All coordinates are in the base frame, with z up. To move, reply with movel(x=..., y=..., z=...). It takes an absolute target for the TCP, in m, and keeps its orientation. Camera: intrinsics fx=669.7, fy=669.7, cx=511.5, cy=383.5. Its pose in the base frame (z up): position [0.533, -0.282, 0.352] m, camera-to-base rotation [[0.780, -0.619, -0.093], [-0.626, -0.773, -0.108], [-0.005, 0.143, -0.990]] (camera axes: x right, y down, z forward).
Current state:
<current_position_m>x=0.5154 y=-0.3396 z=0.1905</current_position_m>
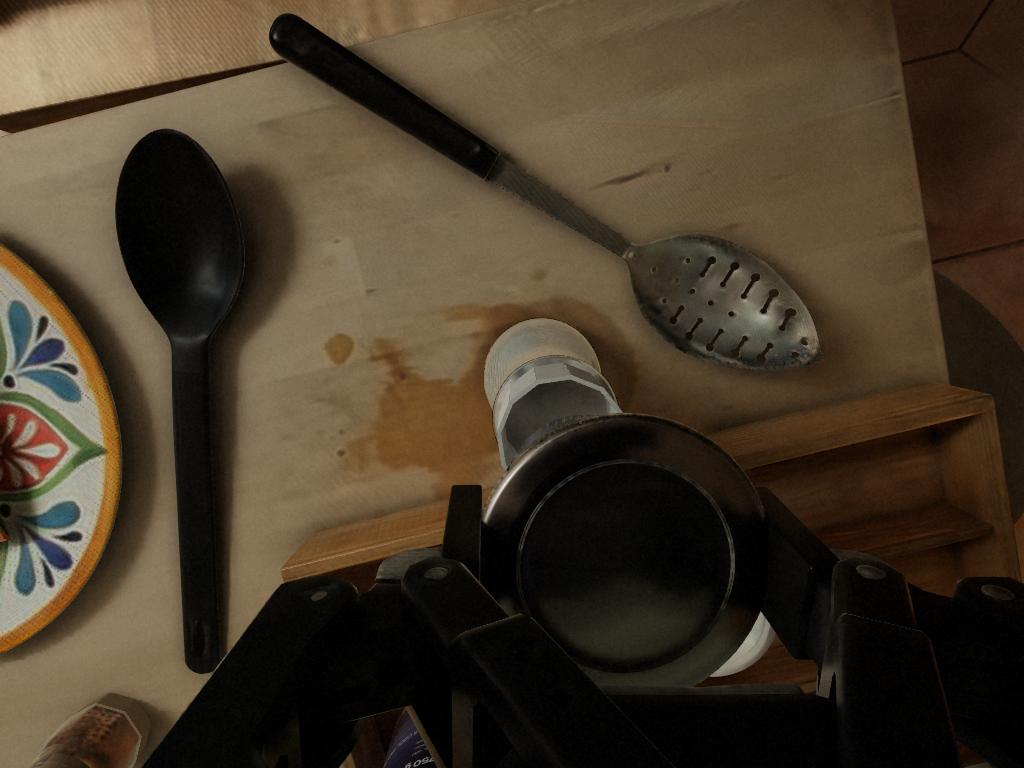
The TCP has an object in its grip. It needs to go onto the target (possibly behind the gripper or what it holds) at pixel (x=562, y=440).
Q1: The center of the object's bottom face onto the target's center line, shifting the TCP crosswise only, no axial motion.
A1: movel(x=0.5196, y=-0.3256, z=0.1905)
